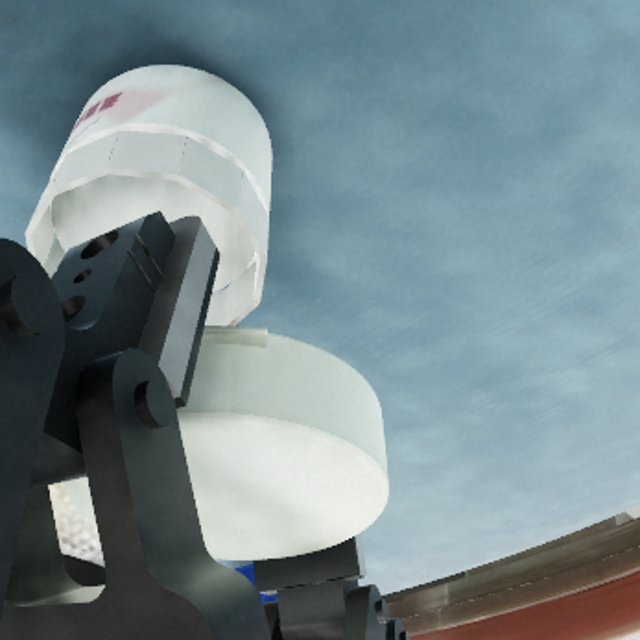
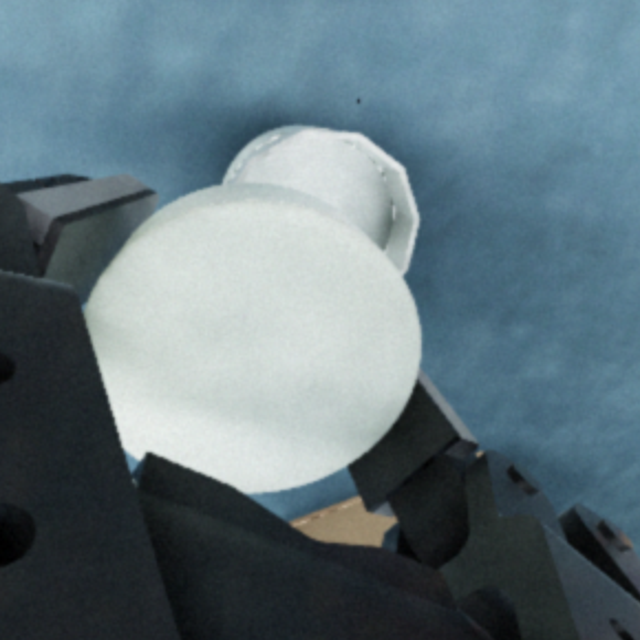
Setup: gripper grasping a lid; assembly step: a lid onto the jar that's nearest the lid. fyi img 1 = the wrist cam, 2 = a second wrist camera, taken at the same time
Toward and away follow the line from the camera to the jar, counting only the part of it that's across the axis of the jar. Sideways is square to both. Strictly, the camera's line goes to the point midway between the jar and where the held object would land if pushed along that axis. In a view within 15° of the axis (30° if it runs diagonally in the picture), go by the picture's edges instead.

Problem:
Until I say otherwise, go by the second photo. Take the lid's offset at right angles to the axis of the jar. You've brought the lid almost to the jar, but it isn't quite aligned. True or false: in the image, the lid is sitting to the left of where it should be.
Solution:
True
